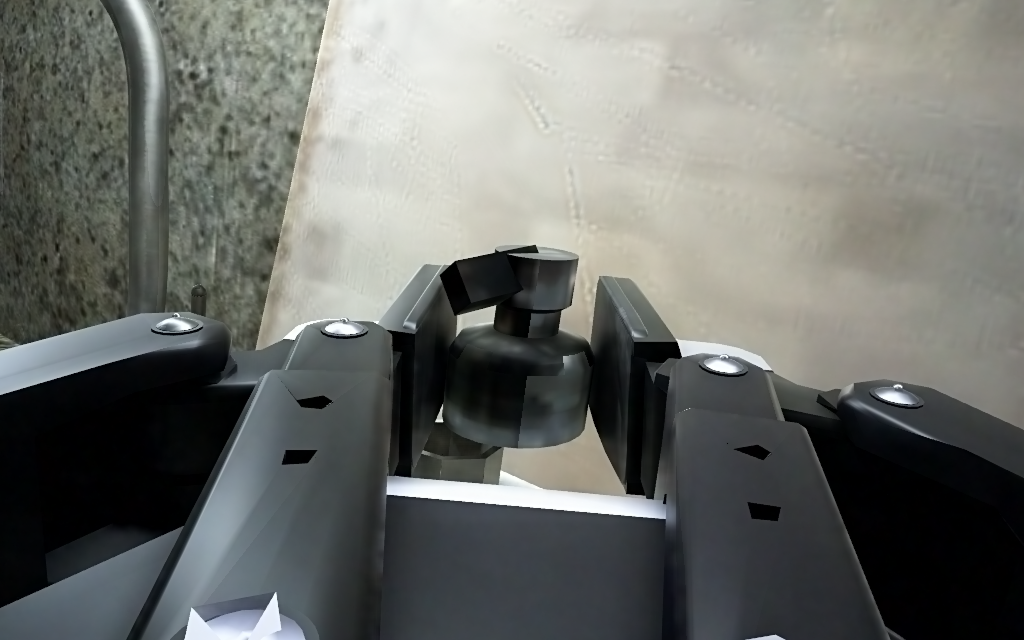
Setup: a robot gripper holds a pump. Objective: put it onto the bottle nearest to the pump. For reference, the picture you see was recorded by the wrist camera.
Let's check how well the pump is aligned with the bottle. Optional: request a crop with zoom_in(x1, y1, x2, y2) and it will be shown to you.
zoom_in(320, 180, 710, 570)
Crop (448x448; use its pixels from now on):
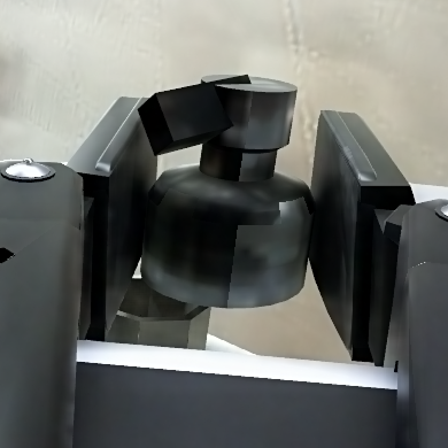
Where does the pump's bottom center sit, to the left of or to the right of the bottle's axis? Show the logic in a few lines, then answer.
Bottom at [222, 277], bottle at [147, 296]
Gap along the axis ≈ 4.5 mm
Pushed straight on, it lands at [218, 305]
Its miss has a component of 71.9 px to the right
Scale that way ≈ 6.49 px/mm
Offset = 71.9 / 6.49 = 11.1 mm
Answer: Right
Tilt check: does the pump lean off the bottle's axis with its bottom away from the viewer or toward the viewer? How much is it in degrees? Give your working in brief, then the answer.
If it were straight, the pump would be seen about 71° from end-on
It's seen about 68° from end-on
Its upper end leans 71 - 68 = 3° toward the viewer, so its bottom points away from the viewer
Answer: 3° away
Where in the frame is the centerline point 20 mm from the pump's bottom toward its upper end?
[239, 151]
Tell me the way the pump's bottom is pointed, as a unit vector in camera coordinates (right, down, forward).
[-0.13, 0.96, 0.24]
